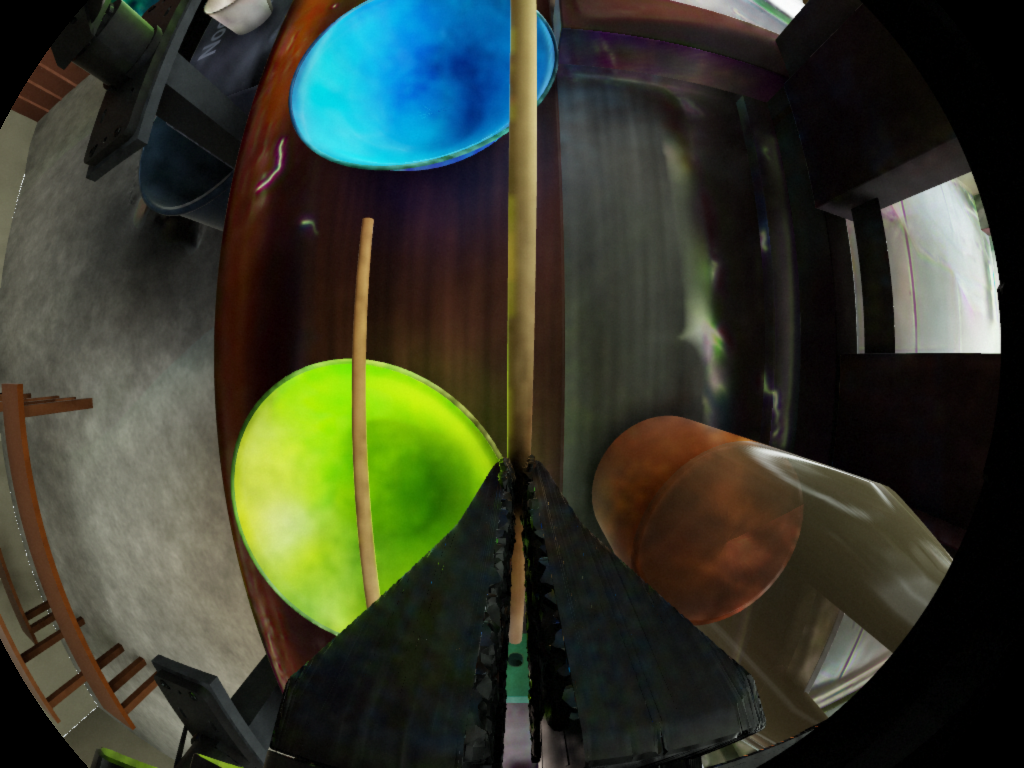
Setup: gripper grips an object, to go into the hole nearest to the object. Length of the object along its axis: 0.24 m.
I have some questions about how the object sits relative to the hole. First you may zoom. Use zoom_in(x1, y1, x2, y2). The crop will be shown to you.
zoom_in(470, 580, 570, 680)
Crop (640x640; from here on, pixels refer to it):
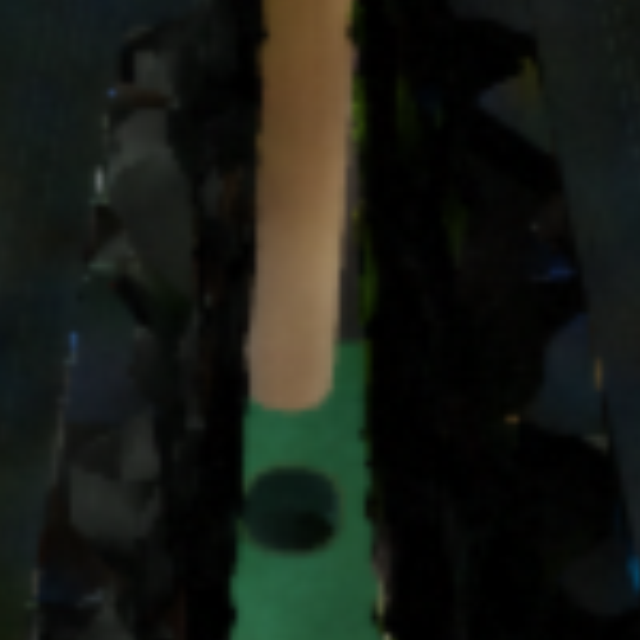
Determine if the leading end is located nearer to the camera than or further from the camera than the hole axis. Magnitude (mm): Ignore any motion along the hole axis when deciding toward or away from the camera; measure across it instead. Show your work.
Leading end at [288, 371], hole at [291, 509]
Gap along the axis ≈ 21.1 mm
Pushed straight in, it lands at [286, 466]
Its miss has a component of 43.4 px further from the camera
Scale that way ≈ 11.2 px/mm
Offset = 43.4 / 11.2 = 3.9 mm
Answer: Further, 3.9 mm
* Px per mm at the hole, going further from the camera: 11.3
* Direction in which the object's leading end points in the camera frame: [0.00, 0.86, 0.52]
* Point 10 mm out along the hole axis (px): [292, 468]
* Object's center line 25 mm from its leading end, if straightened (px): [290, 231]
